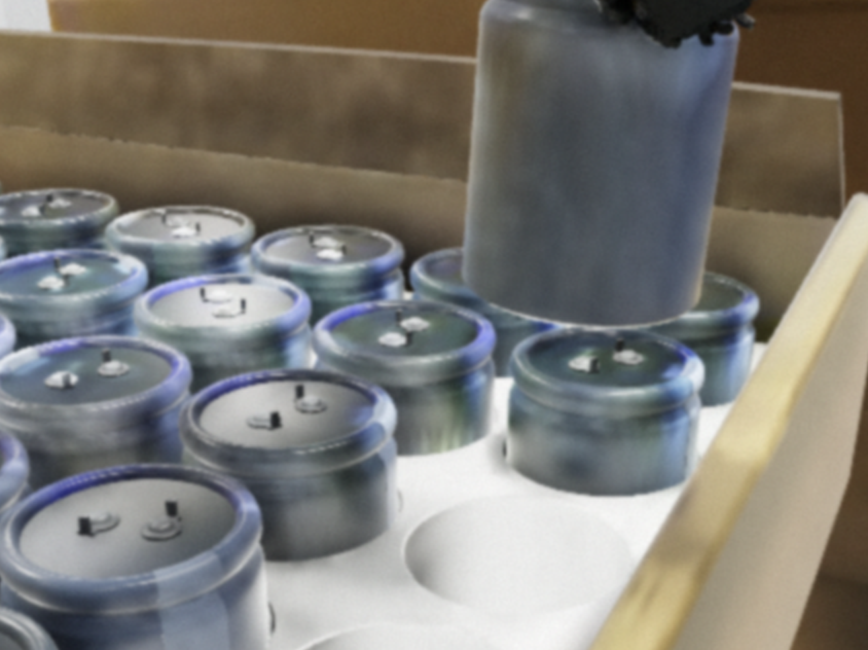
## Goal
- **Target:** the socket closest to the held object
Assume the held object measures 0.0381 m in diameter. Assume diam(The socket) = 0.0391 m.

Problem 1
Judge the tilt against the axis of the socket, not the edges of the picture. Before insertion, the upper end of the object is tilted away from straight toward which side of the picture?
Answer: Right

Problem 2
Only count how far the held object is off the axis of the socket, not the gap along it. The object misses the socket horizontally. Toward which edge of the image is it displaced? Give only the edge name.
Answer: right

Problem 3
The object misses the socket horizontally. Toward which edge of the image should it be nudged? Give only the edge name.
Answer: left

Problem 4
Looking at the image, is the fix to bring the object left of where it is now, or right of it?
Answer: The fix is to bring it left.

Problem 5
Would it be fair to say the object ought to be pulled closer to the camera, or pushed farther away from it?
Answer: pulled

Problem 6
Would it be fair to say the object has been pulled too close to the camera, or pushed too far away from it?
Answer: pushed

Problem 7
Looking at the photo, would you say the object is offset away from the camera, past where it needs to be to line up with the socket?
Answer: Yes
